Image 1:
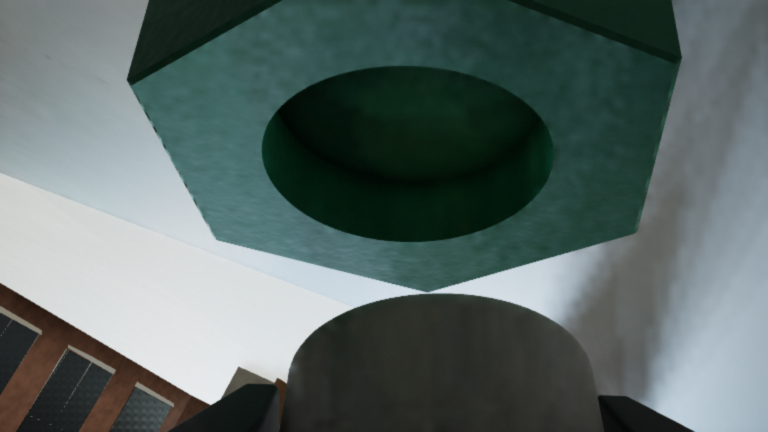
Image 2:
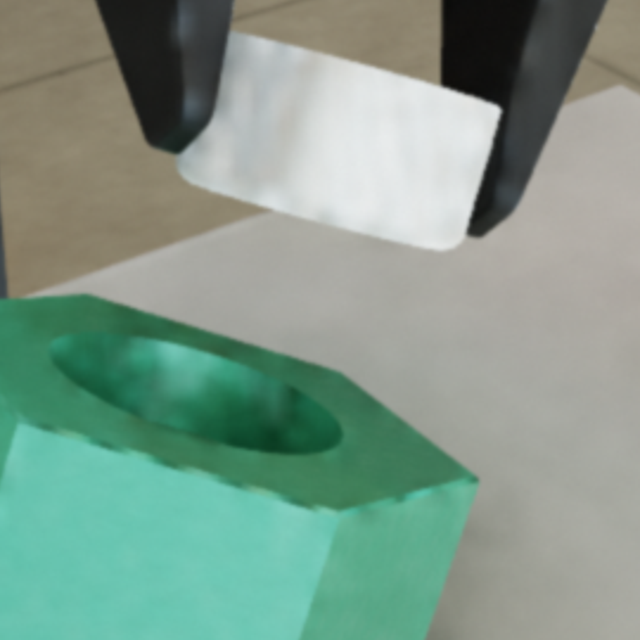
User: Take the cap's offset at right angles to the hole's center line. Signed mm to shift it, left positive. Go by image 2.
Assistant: 7 mm

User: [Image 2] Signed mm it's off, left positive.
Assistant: -7 mm

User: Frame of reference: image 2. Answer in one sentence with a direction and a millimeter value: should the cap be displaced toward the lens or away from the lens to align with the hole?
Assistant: It should be displaced 3 mm away from the lens.

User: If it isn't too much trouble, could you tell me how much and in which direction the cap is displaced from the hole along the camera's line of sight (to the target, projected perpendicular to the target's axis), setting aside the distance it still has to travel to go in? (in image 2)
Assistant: 3 mm toward the camera

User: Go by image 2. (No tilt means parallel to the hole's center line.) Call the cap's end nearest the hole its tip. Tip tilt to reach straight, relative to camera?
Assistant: 8° away from the camera.

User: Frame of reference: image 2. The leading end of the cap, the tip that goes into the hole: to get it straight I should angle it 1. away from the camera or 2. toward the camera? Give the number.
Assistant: 1

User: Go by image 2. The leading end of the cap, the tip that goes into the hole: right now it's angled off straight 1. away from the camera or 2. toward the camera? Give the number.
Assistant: 2

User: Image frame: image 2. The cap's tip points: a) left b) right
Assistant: b

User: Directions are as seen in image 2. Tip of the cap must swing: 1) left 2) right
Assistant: 1

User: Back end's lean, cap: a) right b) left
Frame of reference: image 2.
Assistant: b
